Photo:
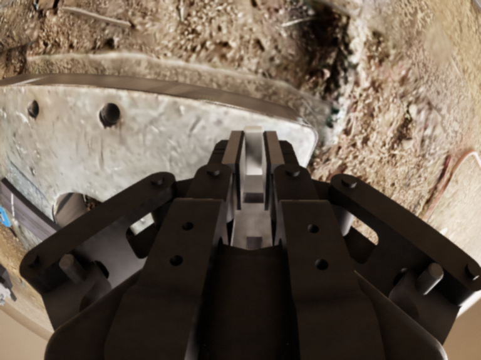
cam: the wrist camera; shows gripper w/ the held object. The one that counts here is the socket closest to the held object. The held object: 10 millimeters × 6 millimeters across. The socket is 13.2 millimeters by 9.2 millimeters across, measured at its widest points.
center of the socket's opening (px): (254, 197)
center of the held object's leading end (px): (253, 172)
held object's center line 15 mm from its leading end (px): (253, 149)
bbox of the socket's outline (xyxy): [242, 192, 266, 202]
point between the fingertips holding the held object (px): (253, 153)
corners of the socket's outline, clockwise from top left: (243, 192), (266, 193), (266, 202), (242, 202)
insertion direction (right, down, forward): [0.03, 0.85, 0.53]
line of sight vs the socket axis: 53°
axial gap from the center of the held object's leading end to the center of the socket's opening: 11 mm
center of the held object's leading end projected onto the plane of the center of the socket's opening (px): (253, 188)

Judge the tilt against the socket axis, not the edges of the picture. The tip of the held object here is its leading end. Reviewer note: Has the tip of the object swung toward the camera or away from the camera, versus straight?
The tip has swung 8° away from the camera.

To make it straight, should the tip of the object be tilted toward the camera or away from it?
The tip should be tilted 8° toward the camera.

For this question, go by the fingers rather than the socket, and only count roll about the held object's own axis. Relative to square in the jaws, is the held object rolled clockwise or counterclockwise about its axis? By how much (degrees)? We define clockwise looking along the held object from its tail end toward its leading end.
0°

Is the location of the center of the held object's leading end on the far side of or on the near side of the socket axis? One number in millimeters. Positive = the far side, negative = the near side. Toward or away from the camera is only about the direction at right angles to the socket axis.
9

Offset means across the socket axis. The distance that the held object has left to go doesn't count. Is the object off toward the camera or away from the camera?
away from the camera

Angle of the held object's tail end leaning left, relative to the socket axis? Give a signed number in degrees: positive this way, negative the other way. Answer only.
0
